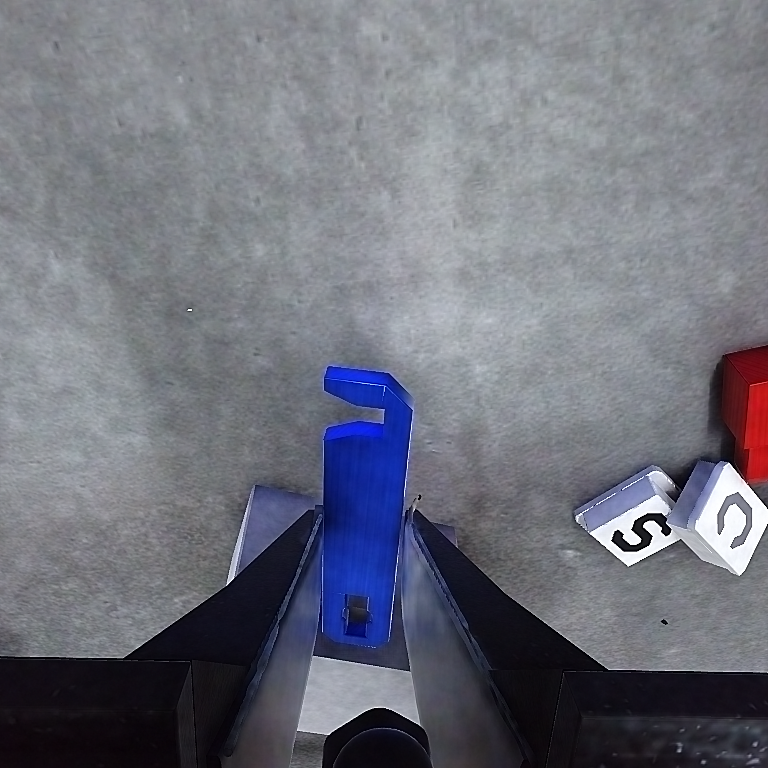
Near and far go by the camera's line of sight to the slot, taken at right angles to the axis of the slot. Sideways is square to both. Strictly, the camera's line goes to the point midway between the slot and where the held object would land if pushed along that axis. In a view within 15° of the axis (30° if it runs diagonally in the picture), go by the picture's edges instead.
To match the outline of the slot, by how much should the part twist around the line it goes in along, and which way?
Anticlockwise, 8°.
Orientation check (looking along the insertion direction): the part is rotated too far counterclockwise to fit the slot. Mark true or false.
False
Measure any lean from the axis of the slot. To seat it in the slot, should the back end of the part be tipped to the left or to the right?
right
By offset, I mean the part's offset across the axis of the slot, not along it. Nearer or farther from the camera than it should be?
nearer
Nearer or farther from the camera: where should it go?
farther
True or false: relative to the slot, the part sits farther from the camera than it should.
False
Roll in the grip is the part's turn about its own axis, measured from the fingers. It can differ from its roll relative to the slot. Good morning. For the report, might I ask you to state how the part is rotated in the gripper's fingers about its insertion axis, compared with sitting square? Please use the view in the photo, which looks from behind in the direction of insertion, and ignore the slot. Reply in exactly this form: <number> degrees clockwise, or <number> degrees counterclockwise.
8 degrees clockwise
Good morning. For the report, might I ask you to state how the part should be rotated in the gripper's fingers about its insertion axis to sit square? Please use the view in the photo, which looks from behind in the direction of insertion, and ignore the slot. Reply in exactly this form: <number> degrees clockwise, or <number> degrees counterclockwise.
8 degrees counterclockwise
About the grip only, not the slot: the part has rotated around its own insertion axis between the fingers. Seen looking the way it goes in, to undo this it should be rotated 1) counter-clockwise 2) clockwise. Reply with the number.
1
